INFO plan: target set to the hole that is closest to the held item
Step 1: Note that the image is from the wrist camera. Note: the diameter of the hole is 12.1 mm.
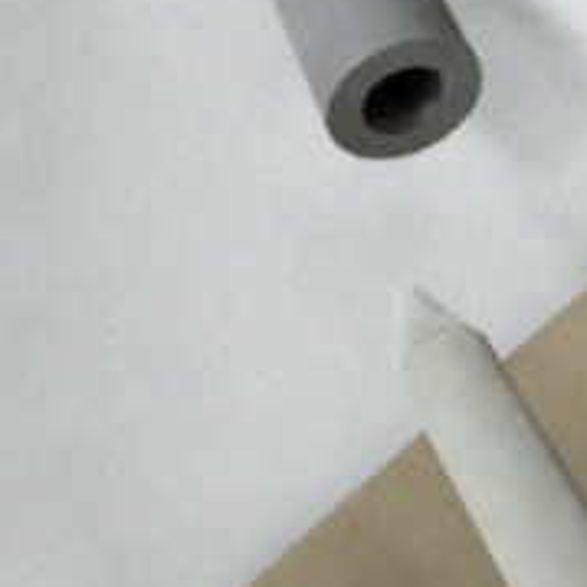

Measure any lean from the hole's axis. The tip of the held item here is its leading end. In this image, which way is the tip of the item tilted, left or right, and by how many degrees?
Left, 4 degrees

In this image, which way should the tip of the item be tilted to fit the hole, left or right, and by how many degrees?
Right, 4 degrees

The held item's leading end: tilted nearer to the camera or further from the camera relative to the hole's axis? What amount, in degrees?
Further, 9 degrees

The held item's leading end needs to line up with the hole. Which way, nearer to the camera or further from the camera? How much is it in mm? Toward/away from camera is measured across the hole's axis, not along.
Further, 7.4 mm

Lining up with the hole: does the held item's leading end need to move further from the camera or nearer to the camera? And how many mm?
Further, 7.4 mm

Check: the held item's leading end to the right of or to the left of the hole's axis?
Left

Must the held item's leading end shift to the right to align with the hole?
Yes

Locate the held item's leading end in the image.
(408, 296)

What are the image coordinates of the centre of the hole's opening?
(405, 101)

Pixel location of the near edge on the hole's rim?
(393, 72)

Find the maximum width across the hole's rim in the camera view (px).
91 px

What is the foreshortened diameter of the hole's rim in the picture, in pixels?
60 px

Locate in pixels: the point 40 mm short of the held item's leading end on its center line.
(564, 569)

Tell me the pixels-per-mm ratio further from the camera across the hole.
5.0

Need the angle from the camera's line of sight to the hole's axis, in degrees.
49 degrees

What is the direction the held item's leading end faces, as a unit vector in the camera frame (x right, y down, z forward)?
[-0.42, -0.54, 0.73]

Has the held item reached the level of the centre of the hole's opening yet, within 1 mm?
No

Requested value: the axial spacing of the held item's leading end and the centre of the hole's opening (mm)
33.0 mm

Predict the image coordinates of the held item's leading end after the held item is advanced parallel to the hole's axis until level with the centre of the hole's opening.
(321, 98)
